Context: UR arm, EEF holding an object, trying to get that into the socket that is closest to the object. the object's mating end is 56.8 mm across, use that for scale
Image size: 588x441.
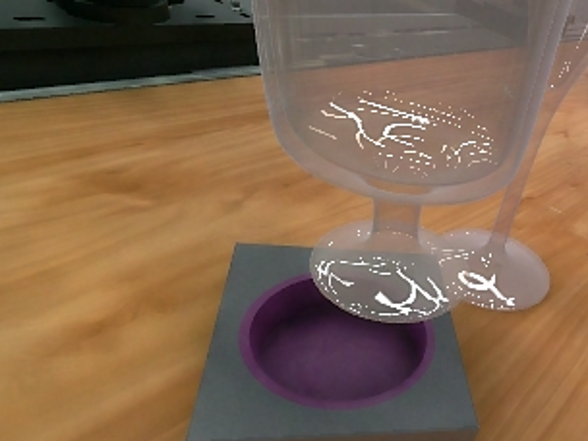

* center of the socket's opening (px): [342, 330]
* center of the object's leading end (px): [392, 271]
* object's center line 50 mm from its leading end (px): [404, 118]
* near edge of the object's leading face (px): [392, 325]
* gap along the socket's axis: 15 mm
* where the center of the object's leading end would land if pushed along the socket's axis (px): [389, 302]
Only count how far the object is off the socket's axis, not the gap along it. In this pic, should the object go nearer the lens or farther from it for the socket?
Nearer
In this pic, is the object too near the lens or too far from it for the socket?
Too far
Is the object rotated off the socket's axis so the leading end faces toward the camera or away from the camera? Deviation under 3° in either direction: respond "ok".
ok
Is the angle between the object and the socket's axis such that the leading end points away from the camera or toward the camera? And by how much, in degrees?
toward, 1°
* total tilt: 1°
